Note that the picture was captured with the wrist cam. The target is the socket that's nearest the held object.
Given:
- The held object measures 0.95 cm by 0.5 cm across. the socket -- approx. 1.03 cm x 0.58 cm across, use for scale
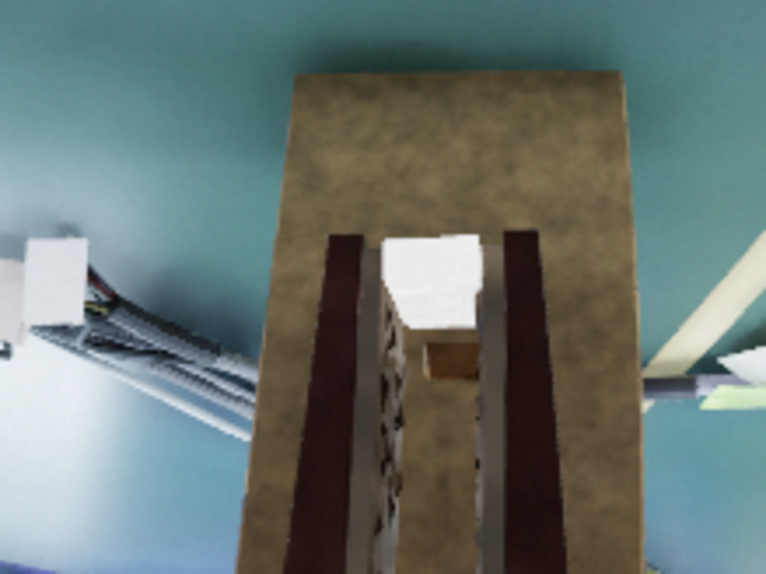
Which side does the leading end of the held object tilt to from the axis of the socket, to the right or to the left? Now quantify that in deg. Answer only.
right, 2°
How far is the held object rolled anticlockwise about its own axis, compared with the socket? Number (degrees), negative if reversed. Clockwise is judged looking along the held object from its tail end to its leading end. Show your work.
Across its leading end, its midline runs from (402, 308) to (484, 305)
Matched to the socket, that would run from (402, 306) to (484, 307)
So it's rolled about 3° anticlockwise
So: 3
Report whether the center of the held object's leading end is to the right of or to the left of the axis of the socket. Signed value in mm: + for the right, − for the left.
-1.5
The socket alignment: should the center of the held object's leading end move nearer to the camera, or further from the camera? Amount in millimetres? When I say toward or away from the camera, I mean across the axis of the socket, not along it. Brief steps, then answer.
Leading end at (443, 307), socket at (460, 360)
Gap along the axis ≈ 30.2 mm
Pushed straight in, it lands at (452, 402)
Its miss has a component of 40.4 px nearer to the camera
Scale that way ≈ 6.6 px/mm
Offset = 40.4 / 6.6 = 6.1 mm
So: further, 6.1 mm
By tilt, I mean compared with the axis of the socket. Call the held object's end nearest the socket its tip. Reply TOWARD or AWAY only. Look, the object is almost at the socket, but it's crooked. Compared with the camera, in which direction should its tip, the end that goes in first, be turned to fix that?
TOWARD
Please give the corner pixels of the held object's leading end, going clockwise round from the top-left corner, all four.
(402, 287), (484, 284), (485, 326), (402, 329)
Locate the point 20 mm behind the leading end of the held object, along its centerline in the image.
(431, 261)
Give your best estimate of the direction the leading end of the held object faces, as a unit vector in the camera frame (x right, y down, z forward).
[0.19, 0.33, 0.93]
